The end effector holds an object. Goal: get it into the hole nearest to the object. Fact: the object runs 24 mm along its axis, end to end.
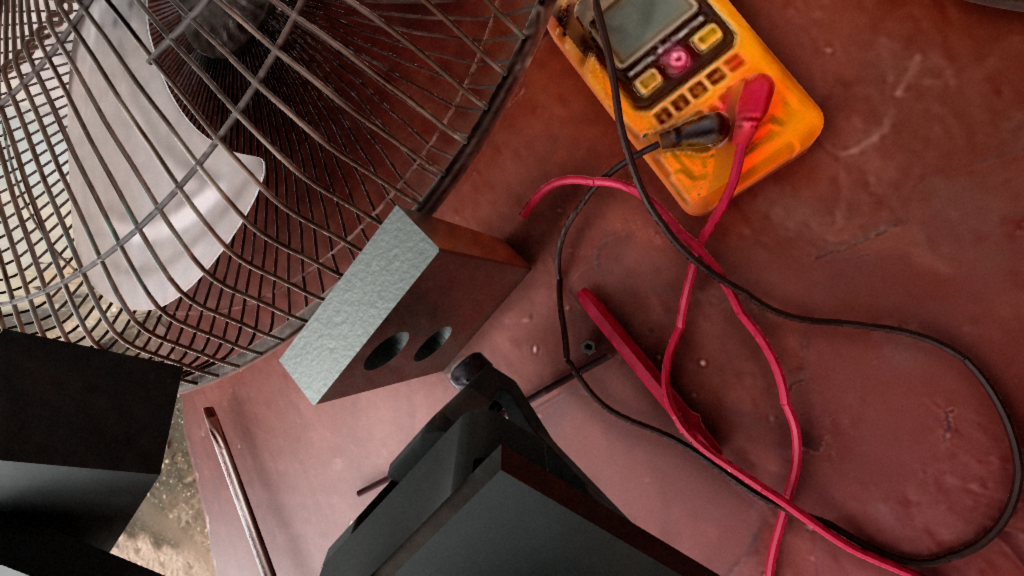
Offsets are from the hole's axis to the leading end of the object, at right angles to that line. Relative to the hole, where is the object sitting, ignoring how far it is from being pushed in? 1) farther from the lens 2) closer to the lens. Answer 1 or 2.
1
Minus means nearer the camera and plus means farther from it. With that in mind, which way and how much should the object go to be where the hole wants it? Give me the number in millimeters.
-9.1 mm
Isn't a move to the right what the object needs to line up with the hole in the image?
No
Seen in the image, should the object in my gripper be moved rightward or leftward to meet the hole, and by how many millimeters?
Leftward, 3.6 mm
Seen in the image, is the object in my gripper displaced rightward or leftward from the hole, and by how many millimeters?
Rightward, 3.6 mm
